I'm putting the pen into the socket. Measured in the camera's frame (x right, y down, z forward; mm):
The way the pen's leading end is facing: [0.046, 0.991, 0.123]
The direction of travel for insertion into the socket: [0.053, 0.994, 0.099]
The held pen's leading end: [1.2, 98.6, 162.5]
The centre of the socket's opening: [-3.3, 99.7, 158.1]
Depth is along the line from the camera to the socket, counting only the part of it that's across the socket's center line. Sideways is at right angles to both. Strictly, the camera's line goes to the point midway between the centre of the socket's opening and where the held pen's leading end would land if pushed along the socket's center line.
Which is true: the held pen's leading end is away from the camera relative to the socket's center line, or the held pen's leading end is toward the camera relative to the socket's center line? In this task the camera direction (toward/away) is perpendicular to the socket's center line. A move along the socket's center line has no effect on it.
Away
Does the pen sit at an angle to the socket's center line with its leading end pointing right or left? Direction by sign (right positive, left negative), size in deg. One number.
0
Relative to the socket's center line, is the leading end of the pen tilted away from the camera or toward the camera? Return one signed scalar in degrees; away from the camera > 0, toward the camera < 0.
1
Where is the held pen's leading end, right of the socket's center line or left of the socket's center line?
Right
